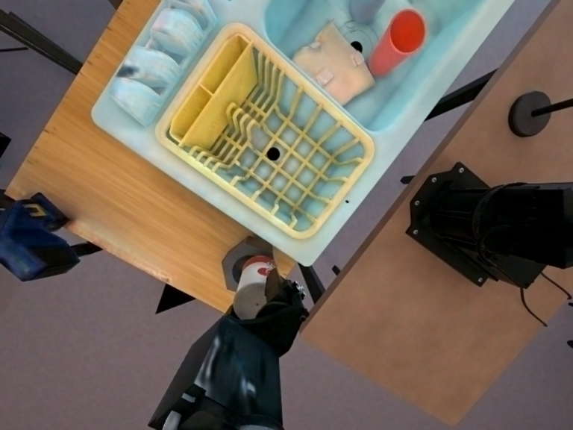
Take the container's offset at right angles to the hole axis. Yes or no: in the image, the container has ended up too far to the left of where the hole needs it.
No
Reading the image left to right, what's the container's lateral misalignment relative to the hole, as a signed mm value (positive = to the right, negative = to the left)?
+13.8 mm
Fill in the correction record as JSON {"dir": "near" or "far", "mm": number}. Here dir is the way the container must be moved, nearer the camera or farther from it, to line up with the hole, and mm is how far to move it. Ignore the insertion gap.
{"dir": "far", "mm": 9.5}
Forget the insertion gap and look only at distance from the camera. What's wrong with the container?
Too close to the camera.
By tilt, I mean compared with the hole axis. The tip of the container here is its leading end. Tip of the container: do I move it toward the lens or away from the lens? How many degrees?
Away from the lens, 4°
